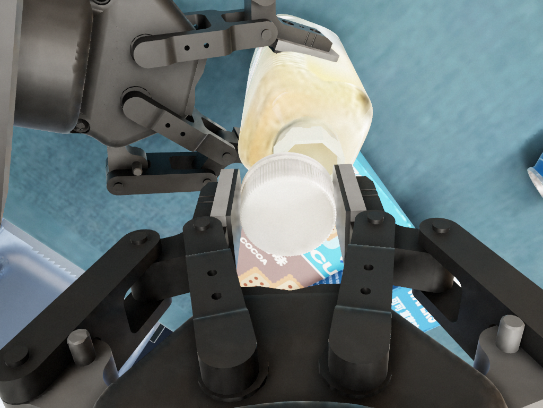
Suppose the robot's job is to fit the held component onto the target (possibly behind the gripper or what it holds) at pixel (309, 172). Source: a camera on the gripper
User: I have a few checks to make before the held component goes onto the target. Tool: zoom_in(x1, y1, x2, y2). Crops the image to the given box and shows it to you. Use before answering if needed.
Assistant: zoom_in(210, 90, 390, 270)
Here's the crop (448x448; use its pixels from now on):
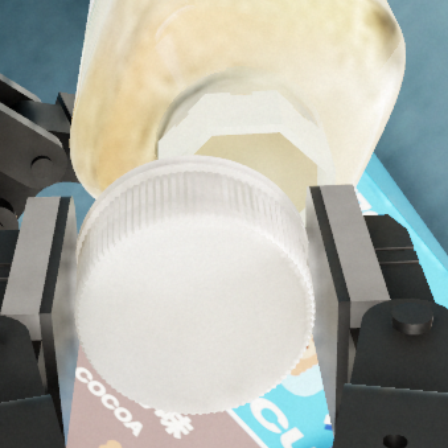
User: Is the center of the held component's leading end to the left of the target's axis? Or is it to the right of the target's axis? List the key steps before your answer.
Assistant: Leading end at [191, 259], target at [248, 206]
Gap along the axis ≈ 14.2 mm
Pushed straight on, it lands at [189, 218]
Its miss has a component of 60.1 px to the left
Scale that way ≈ 5.99 px/mm
Offset = 60.1 / 5.99 = 10.0 mm
=> Left
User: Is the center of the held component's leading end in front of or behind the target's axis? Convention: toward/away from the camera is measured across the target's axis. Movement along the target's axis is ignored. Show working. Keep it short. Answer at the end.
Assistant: Leading end at [191, 259], target at [248, 206]
Gap along the axis ≈ 14.2 mm
Pushed straight on, it lands at [189, 218]
Its miss has a component of 5.7 px away from the viewer
Scale that way ≈ 5.31 px/mm
Offset = 5.7 / 5.31 = 1.1 mm
=> Behind
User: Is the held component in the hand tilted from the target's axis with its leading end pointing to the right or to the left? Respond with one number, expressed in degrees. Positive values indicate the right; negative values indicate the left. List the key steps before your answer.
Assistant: Leading end at [191, 259]
10 mm back along its center line: [193, 293]
If it were straight, that would be at [193, 292]
The difference has a component of 0.3 px to the left
At about 6.63 px/mm, that's 0.3 / 6.63 = 0.0 mm
Its tail end leans asin(0.0 / 10) = 0° that way
=> 0
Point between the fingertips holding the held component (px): [192, 262]
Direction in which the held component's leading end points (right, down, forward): [0.00, -0.52, 0.85]
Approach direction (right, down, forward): [0.00, -0.51, 0.86]
